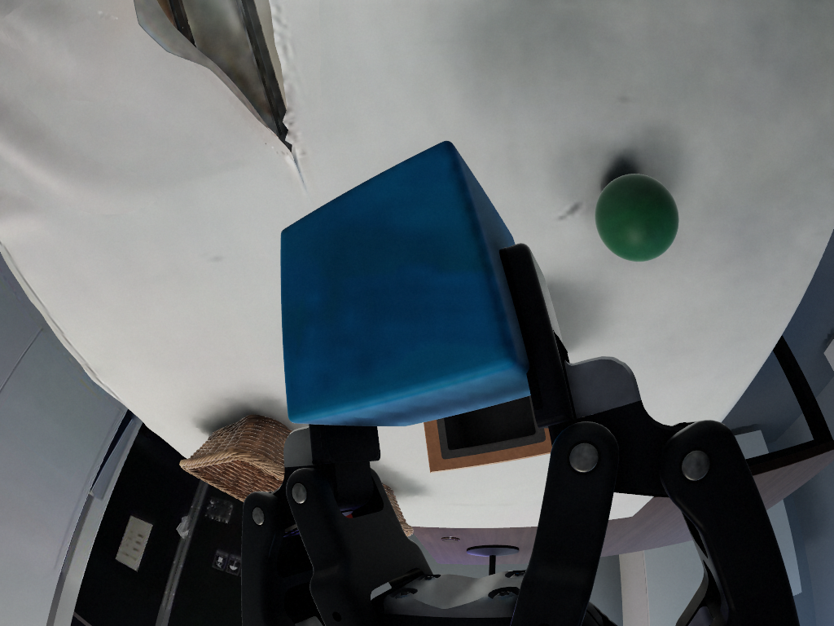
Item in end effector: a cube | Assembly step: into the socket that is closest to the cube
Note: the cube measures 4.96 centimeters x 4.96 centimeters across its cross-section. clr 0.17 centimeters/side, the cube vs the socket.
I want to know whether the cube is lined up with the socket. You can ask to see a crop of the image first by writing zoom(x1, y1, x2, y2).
zoom(250, 100, 690, 540)
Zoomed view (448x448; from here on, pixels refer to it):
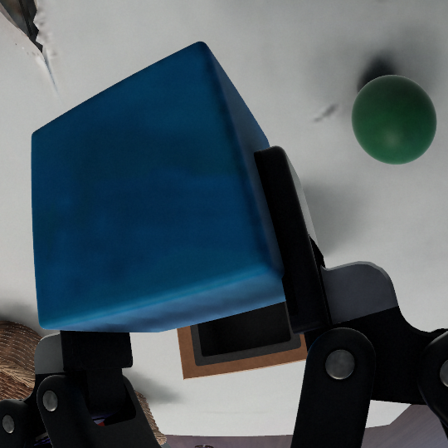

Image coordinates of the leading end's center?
(212, 235)

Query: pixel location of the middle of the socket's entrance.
(237, 303)

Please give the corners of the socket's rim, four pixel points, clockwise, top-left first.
(189, 270), (273, 247), (291, 340), (202, 357)

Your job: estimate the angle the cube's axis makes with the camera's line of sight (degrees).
26°

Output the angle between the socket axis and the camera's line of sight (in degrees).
20°

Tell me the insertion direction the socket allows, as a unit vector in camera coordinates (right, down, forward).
[0.48, 0.29, 0.83]

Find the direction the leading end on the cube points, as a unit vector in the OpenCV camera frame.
[0.47, 0.25, 0.84]

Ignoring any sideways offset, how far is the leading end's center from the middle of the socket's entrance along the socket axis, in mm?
105.4 mm

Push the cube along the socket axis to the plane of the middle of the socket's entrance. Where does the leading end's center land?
(286, 282)

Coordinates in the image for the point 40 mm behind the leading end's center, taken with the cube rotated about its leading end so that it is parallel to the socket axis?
(141, 190)

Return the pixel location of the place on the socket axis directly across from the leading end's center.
(132, 274)

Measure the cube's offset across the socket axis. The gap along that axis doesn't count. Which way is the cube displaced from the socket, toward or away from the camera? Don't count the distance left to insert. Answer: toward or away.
toward

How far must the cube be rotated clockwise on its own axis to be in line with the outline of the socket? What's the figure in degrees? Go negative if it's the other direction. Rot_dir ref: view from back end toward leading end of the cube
2

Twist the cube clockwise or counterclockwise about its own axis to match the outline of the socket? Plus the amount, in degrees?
Clockwise, 2°

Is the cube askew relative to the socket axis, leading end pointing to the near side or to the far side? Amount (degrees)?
Far side, 1°

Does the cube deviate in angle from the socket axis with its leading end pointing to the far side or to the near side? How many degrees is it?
Far side, 1°

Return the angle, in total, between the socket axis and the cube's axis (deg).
2°
